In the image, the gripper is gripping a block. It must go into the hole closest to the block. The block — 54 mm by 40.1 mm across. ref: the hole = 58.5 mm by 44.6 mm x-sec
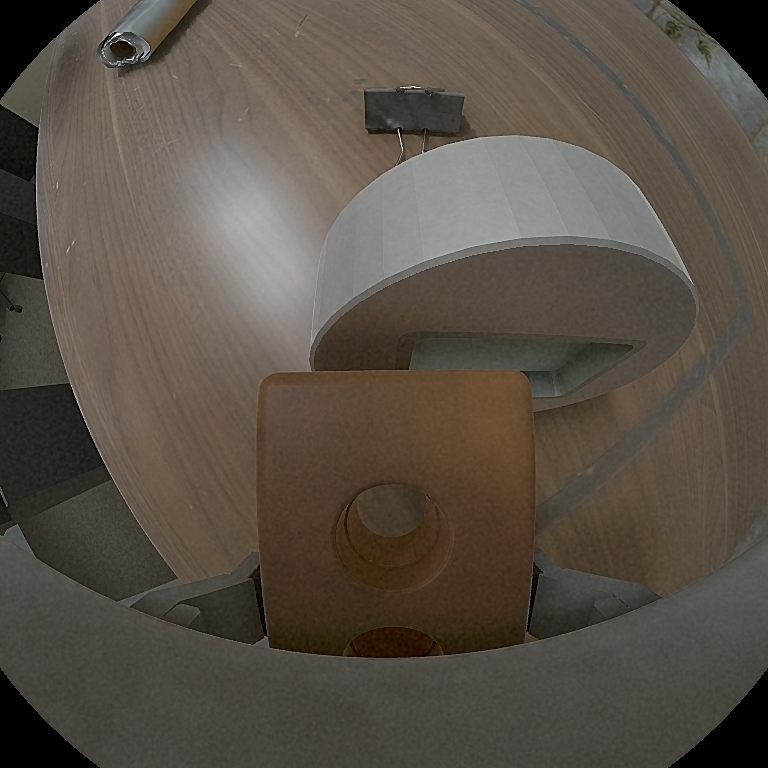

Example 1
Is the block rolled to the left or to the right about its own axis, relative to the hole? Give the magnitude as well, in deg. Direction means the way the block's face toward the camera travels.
left, 2 degrees

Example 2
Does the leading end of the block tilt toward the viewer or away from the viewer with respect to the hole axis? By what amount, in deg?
toward, 8 degrees

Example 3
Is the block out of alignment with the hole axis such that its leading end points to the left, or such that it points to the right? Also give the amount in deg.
right, 2 degrees

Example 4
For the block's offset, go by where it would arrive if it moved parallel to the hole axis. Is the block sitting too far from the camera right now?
No

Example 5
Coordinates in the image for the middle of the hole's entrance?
x=511, y=375

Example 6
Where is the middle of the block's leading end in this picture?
x=394, y=387

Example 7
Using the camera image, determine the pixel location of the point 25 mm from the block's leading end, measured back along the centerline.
x=395, y=491

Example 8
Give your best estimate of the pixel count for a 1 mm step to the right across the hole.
3.5

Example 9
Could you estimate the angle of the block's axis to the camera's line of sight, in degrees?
79 degrees

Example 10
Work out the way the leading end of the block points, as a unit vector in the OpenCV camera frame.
[-0.01, -0.98, 0.19]

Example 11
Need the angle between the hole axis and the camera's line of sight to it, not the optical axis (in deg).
71 degrees

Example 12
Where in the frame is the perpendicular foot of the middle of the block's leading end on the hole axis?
x=513, y=392
